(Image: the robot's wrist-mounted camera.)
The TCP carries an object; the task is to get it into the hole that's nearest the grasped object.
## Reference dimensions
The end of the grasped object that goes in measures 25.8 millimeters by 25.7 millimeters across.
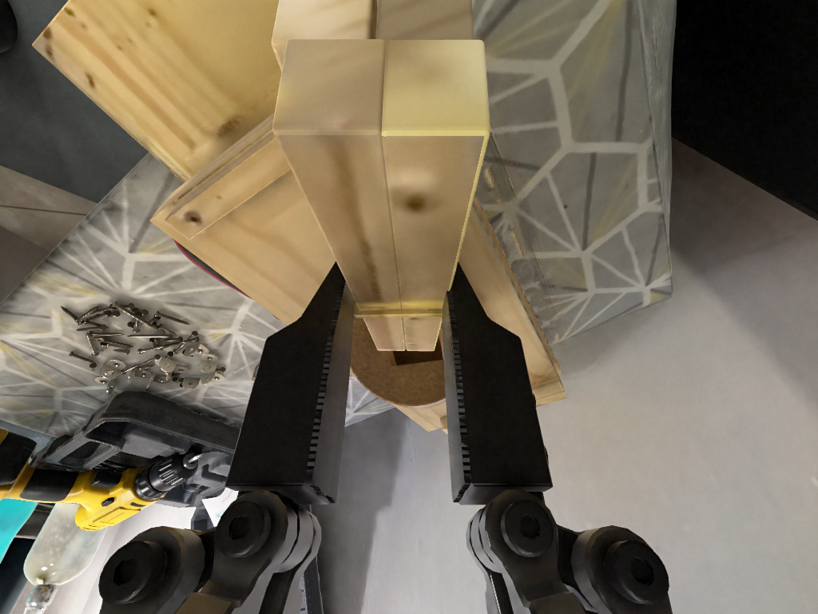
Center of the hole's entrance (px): [412, 333]
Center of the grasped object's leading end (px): [403, 320]
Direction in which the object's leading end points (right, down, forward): [0.01, 0.32, 0.95]
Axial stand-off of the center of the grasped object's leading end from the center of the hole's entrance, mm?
Hard to tell when looking along the axis: about 9 to 26 mm. A look from the side would help.
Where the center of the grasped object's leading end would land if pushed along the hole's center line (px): [406, 329]
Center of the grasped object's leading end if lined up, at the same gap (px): [409, 324]
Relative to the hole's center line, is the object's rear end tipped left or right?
Right
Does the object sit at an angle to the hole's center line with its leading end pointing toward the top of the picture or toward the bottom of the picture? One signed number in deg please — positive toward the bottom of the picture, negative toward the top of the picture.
0.7
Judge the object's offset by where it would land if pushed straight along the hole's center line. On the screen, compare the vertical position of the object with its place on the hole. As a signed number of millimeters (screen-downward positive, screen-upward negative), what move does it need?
+2 mm
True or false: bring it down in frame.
True
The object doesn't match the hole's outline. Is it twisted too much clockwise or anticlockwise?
clockwise
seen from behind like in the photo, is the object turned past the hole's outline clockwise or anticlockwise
clockwise
